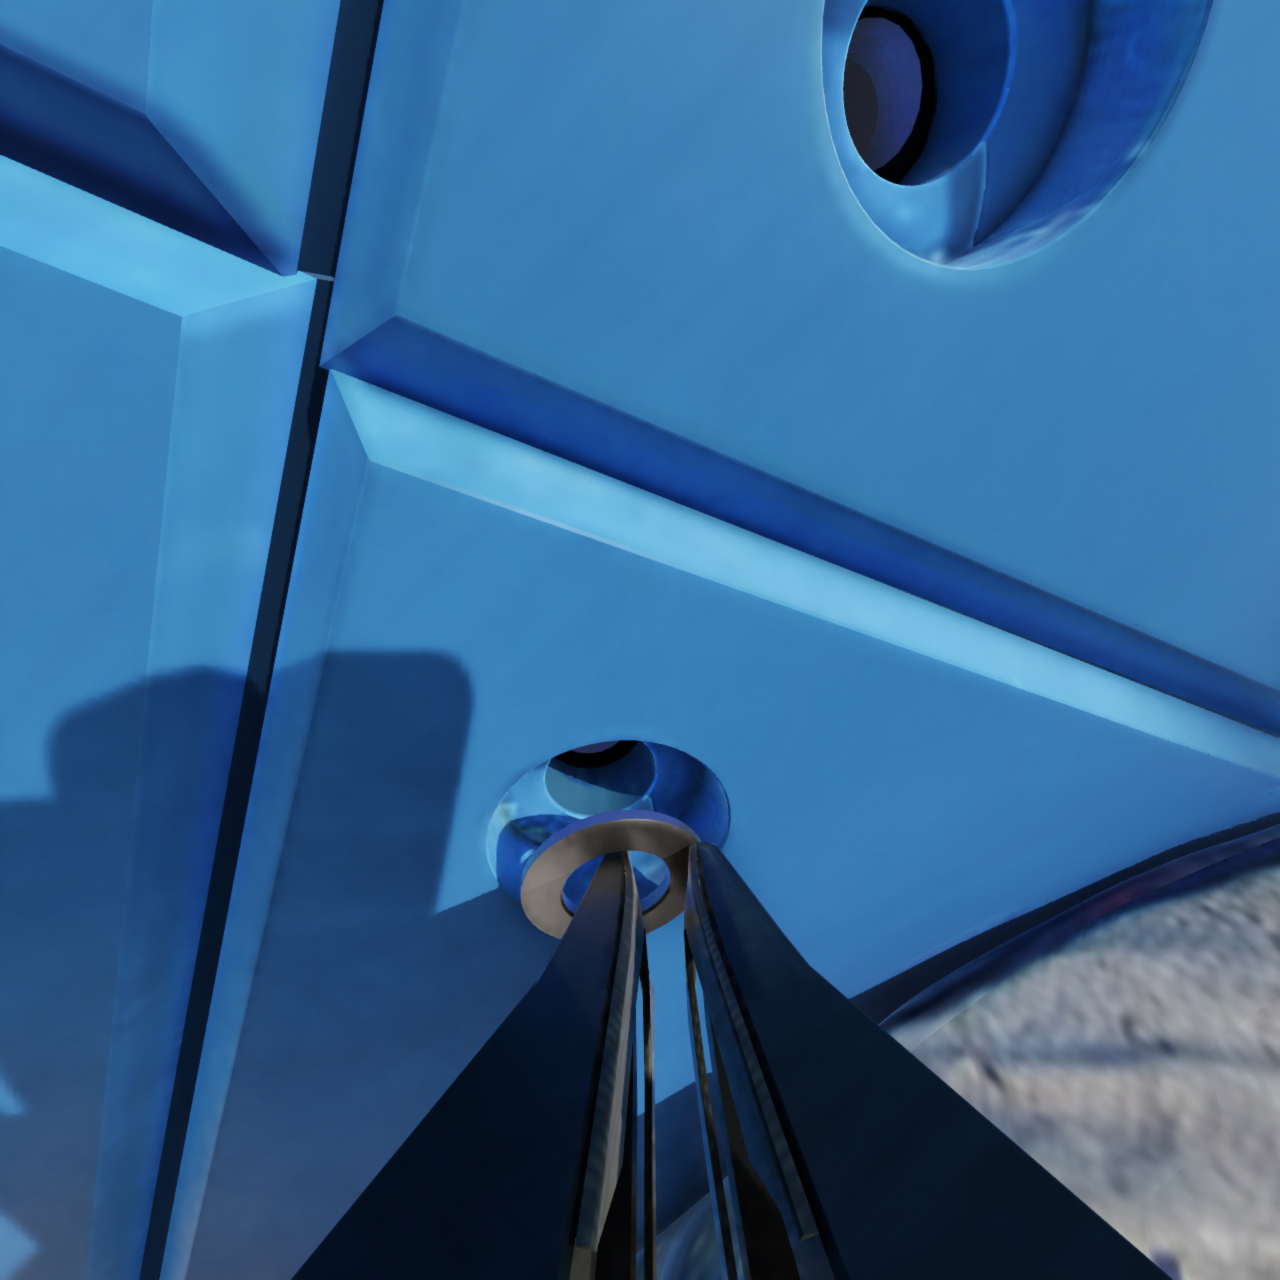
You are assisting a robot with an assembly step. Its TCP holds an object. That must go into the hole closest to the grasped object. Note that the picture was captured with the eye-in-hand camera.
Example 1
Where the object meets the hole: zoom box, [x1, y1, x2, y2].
[370, 520, 850, 1000]
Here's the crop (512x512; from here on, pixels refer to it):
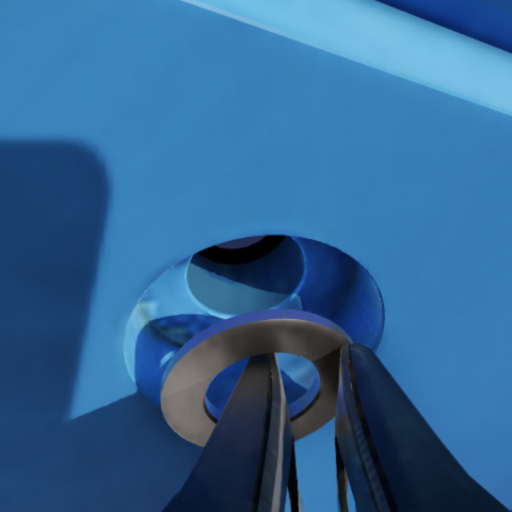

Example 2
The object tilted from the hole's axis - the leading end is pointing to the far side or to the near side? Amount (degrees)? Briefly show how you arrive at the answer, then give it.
If it were straight, the object would be seen about 50° from end-on
It's seen about 54° from end-on
Its tail end leans 54 - 50 = 4° to the far side, so its leading end points to the near side
Answer: near side, 4 deg

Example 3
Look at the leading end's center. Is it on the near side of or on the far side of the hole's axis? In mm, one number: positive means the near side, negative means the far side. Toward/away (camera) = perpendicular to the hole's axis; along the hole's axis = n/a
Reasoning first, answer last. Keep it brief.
Leading end at (261, 378), hole at (259, 339)
Gap along the axis ≈ 4.2 mm
Pushed straight in, it lands at (257, 356)
Its miss has a component of 16.5 px to the far side
Scale that way ≈ 4.52 px/mm
Offset = 16.5 / 4.52 = 3.7 mm
Answer: -3.7

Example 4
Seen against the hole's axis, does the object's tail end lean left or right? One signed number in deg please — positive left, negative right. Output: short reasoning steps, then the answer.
Leading end at (261, 378)
10 mm back along its center line: (272, 439)
If it were straight, that would be at (270, 436)
The difference has a component of 1.0 px right
At about 7.28 px/mm, that's 1.0 / 7.28 = 0.1 mm
Its tail end leans asin(0.1 / 10) = 1° that way, so its leading end points left
Answer: -1

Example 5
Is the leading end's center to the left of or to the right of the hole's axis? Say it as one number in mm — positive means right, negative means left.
-0.7

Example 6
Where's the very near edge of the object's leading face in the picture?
(249, 310)

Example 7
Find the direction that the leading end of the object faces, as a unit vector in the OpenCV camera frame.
[-0.19, -0.52, 0.83]

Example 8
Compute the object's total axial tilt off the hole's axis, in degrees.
3 deg
